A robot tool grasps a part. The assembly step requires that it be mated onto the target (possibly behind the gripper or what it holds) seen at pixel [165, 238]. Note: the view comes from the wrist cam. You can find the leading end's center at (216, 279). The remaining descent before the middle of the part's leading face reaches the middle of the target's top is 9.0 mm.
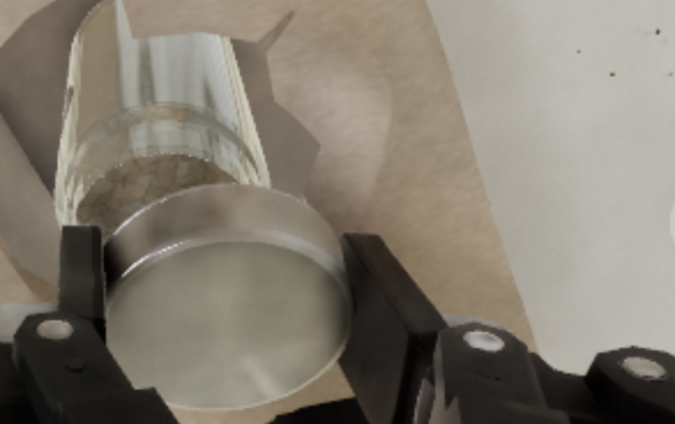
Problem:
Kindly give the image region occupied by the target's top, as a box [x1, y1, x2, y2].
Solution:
[61, 144, 269, 320]
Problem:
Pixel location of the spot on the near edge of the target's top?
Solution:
(152, 145)
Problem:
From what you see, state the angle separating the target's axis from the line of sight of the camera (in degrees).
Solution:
32 degrees
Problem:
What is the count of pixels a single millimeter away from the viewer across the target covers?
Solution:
4.5
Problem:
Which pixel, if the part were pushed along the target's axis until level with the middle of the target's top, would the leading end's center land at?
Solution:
(212, 252)
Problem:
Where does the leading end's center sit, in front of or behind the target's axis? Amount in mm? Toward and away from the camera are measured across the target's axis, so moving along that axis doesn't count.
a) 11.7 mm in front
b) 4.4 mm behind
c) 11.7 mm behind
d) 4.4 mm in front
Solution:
b
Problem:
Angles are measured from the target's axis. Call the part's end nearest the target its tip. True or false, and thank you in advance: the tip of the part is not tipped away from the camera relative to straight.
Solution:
True
